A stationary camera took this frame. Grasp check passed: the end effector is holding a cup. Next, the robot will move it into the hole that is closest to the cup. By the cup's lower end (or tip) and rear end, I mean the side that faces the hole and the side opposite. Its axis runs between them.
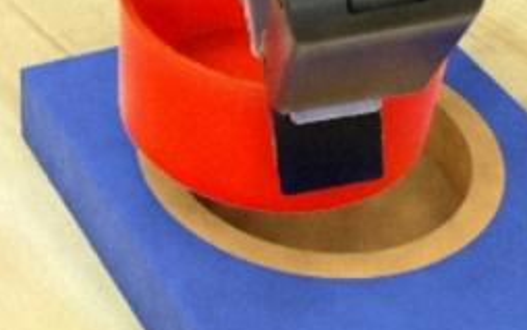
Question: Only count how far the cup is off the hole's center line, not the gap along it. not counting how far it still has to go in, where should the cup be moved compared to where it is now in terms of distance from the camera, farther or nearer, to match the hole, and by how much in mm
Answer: farther, 4.0 mm

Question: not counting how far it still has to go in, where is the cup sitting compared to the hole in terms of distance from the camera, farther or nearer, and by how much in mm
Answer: nearer, 4.0 mm

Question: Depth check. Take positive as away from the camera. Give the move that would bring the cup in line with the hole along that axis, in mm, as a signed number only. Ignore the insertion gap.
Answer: +4.0

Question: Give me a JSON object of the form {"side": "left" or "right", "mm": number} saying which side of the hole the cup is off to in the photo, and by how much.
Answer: {"side": "left", "mm": 12.3}

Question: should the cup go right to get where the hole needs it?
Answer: yes
